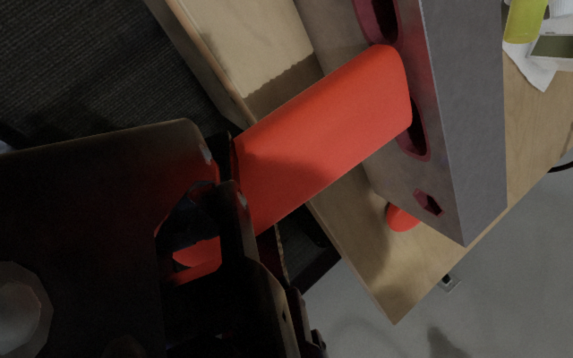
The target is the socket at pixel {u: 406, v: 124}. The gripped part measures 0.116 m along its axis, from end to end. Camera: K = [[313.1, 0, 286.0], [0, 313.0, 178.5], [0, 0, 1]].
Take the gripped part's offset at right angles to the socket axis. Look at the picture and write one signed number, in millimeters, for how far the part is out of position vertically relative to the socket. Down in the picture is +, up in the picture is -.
-17.1 mm

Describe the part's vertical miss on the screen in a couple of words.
Too far up

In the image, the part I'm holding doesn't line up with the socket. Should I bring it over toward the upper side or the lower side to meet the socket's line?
lower

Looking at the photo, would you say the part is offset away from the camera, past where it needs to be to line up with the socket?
No

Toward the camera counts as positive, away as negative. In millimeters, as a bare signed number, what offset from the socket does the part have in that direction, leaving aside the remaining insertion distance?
18.4

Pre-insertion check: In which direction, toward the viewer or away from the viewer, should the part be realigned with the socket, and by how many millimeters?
Away from the viewer, 18.4 mm

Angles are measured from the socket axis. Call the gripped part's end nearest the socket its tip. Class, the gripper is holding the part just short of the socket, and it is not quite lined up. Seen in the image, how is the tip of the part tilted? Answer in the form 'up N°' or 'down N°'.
down 4°

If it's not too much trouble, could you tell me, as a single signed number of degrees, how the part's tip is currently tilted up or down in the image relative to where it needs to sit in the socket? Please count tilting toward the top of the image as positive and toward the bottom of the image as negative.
-4°

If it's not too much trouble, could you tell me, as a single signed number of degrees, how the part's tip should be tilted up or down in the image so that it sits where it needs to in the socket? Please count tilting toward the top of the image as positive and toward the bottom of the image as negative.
+4°
